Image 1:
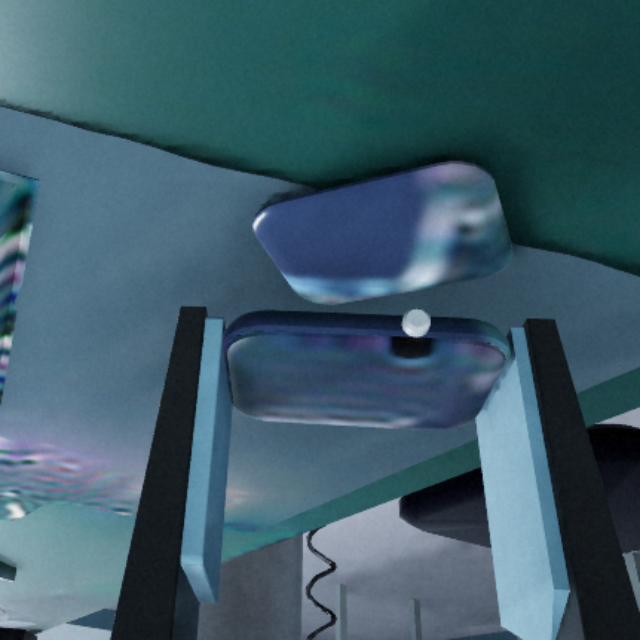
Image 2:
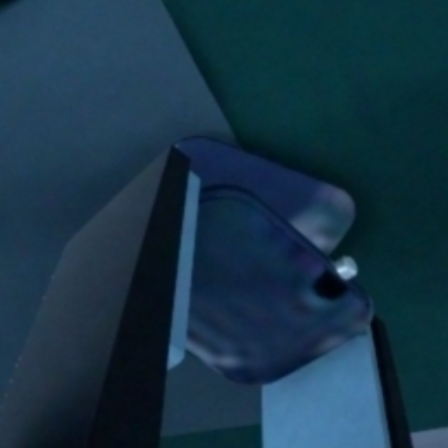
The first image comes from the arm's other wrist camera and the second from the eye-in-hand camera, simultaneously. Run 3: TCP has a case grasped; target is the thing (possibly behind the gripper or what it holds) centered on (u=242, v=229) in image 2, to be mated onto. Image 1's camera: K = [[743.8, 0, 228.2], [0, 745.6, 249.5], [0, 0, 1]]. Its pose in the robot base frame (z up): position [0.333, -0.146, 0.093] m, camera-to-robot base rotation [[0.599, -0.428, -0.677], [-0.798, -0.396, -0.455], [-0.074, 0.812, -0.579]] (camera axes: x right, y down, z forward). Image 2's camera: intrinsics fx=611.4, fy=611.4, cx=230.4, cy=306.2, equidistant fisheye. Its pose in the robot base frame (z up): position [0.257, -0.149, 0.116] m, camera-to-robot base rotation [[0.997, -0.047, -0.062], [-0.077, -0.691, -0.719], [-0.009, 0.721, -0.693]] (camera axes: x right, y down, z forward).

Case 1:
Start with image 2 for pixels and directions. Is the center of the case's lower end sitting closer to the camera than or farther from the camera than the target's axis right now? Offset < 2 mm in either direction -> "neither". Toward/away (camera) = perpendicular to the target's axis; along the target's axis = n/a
closer
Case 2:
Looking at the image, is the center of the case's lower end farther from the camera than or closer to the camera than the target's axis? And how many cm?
closer, 0.97 cm
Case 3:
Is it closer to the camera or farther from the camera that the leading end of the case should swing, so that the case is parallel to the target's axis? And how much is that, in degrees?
0°
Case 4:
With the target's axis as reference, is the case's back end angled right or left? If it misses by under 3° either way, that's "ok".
ok
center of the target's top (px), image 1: [383, 247]
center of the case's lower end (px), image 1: [357, 354]
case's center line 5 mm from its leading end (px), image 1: [358, 381]
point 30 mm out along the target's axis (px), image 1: [391, 385]
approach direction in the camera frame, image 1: [0.07, -0.81, 0.58]
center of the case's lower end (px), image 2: [246, 282]
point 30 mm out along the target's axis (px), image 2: [242, 325]
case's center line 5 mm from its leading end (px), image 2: [246, 301]
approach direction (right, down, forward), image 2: [0.01, -0.72, 0.69]
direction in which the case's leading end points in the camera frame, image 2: [0.02, -0.72, 0.69]
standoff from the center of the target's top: 2.80 cm
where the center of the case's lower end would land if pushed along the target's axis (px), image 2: [245, 195]
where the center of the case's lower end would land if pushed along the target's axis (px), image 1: [354, 224]
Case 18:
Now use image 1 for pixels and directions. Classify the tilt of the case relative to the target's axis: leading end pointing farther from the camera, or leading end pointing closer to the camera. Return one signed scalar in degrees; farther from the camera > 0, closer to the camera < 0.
-1
